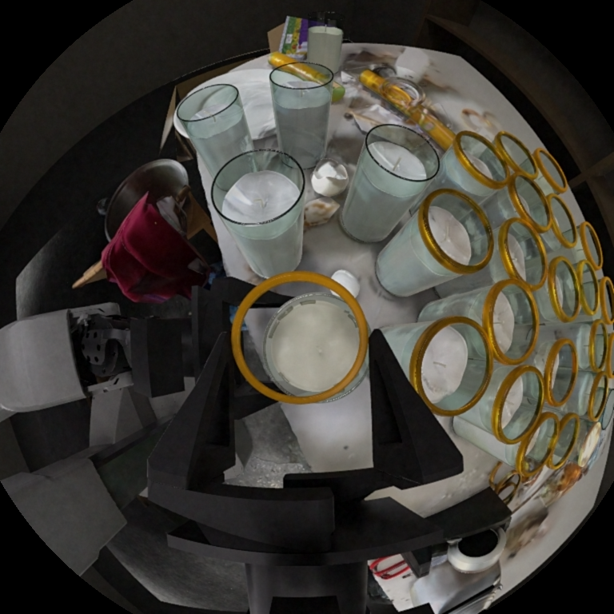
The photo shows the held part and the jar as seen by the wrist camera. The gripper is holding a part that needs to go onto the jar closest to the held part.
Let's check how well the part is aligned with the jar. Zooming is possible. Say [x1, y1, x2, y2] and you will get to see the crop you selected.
[150, 220, 420, 490]
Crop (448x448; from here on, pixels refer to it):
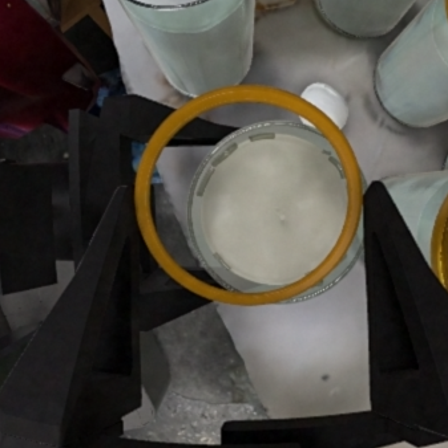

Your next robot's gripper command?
Swing the part's rear end 13° up in the image, pivoting on its leading end. Shift the part 11.4 mm right and 6.3 mm down in the image. Then slide it straight on.

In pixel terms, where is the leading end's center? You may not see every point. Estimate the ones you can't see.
(248, 197)

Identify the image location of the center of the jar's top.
(280, 213)

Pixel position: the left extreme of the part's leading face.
(139, 196)

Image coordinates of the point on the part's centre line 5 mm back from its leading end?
(248, 201)

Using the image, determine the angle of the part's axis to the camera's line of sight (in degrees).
14°

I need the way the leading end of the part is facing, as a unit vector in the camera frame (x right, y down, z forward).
[-0.03, -0.12, 0.99]

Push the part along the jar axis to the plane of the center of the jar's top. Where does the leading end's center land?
(249, 196)

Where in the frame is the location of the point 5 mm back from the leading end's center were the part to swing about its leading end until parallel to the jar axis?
(248, 198)
